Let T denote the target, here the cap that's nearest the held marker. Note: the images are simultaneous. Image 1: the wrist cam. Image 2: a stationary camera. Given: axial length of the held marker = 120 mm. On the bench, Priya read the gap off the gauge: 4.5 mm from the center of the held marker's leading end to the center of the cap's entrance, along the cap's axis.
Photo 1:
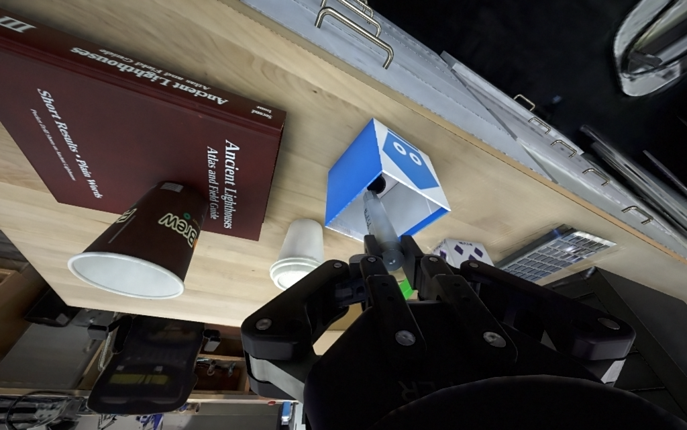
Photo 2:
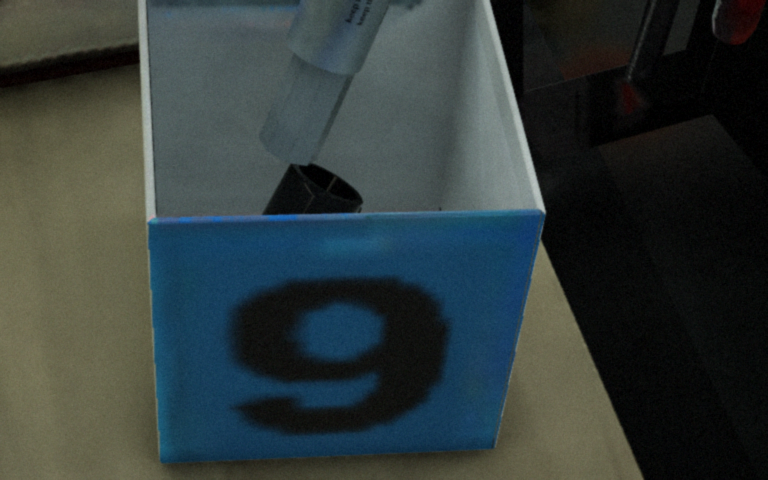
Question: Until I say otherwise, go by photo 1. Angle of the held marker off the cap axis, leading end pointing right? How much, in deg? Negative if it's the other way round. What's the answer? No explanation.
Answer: -2
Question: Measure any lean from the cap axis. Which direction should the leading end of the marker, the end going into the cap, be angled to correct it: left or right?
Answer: right
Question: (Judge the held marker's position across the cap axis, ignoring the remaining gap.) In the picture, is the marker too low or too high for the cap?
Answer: It's too low in the picture.
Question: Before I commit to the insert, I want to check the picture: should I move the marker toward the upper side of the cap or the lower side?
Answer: Move it toward the upper side in the picture.
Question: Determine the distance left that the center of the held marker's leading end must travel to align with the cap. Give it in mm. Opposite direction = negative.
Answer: -7.0
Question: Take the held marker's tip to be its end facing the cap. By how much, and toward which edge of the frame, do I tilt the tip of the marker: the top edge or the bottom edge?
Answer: 14° toward the bottom edge
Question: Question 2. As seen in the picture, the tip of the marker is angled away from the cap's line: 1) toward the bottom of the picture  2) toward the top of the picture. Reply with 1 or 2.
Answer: 2
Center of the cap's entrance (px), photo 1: x=376, y=184
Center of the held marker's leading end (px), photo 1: x=370, y=197
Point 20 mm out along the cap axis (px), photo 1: x=378, y=185
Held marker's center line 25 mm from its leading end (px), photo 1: x=373, y=205
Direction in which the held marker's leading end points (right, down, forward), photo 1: [-0.02, -0.40, 0.91]
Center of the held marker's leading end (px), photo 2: x=288, y=147
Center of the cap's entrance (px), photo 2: x=327, y=181
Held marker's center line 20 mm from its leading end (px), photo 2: x=315, y=83
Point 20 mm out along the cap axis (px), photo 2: x=364, y=118
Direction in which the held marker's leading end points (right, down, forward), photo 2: [-0.38, 0.79, 0.48]
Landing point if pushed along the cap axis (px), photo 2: x=279, y=162
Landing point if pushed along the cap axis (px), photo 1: x=369, y=196
